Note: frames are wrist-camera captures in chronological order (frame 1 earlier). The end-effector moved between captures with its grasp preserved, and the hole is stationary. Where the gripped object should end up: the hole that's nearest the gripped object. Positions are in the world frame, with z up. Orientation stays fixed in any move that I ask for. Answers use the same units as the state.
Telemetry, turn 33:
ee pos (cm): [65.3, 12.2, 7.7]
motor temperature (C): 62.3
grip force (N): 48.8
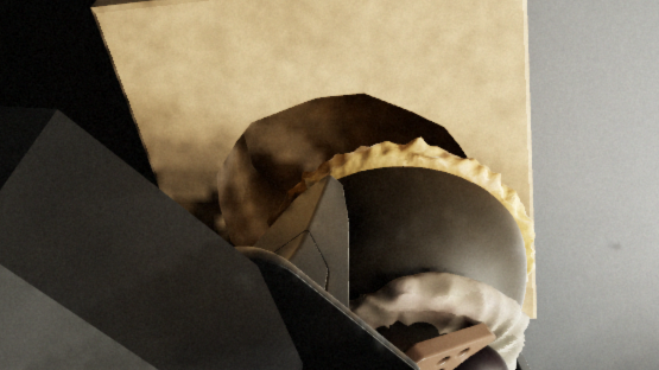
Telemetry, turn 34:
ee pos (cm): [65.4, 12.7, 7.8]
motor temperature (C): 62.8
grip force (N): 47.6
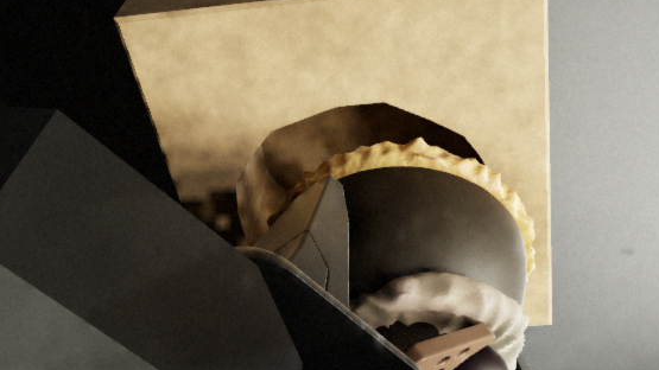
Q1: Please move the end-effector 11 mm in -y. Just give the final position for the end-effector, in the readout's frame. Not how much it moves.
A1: [65.4, 11.6, 7.8]
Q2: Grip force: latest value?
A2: 47.6 N
